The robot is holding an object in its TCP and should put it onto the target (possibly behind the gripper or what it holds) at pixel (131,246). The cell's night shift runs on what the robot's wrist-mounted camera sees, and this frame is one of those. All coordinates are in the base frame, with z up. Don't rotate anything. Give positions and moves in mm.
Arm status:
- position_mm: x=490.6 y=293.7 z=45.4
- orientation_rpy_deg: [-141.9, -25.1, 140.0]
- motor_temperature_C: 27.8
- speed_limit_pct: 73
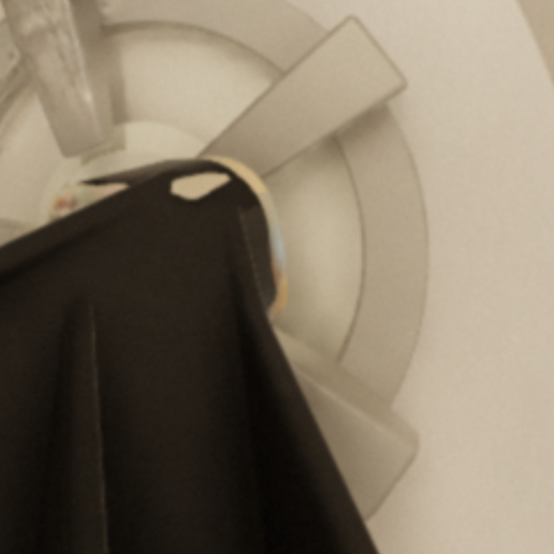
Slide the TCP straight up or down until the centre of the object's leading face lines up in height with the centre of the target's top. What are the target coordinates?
x=490.6 y=293.7 z=20.2
